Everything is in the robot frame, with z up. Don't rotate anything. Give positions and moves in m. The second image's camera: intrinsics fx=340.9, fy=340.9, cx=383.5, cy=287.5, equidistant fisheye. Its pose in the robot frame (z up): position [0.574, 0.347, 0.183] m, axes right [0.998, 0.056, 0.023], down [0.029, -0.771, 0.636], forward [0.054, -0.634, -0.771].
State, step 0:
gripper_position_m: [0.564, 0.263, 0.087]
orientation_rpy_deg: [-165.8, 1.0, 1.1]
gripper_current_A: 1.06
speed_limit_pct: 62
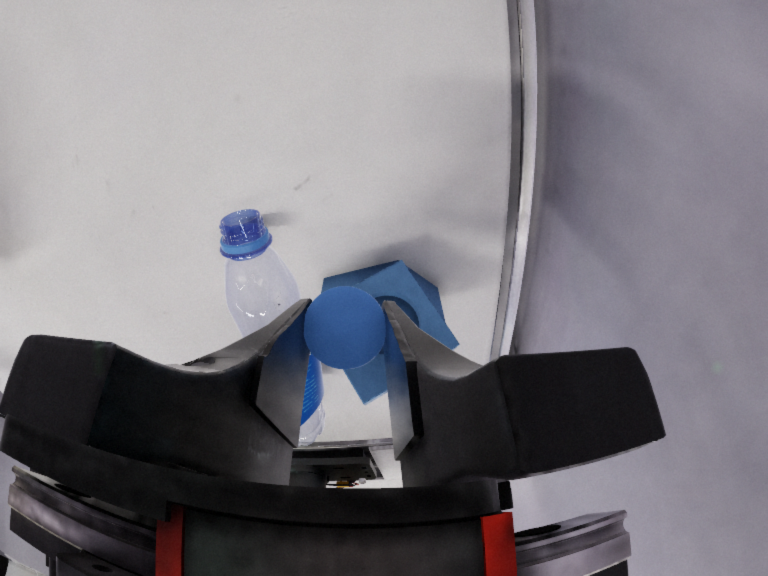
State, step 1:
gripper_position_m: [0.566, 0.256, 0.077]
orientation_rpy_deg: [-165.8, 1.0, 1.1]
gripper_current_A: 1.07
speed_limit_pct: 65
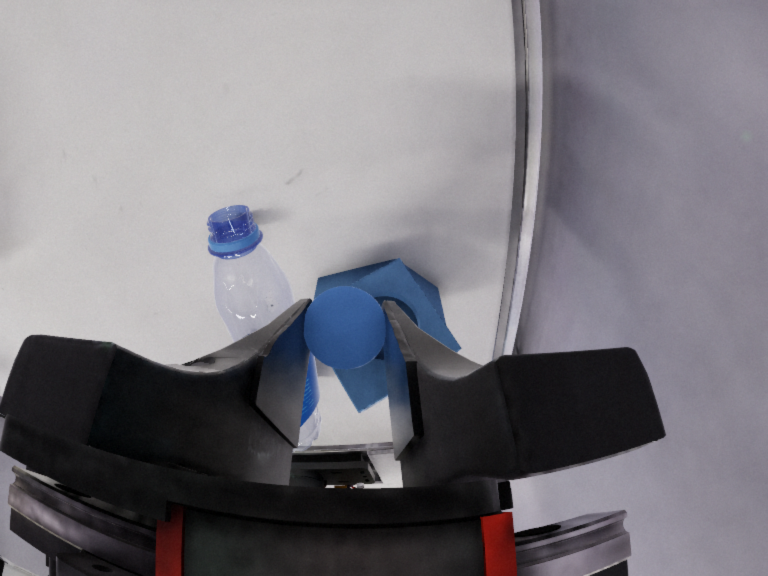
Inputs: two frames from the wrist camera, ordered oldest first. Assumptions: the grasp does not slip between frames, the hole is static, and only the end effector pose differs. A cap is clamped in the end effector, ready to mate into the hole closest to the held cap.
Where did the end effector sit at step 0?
[0.564, 0.263, 0.087]
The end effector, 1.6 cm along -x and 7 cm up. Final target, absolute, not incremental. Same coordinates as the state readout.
[0.550, 0.256, 0.147]
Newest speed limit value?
65%
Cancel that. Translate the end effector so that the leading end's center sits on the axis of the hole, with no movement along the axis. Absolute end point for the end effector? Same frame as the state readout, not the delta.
[0.582, 0.262, 0.067]
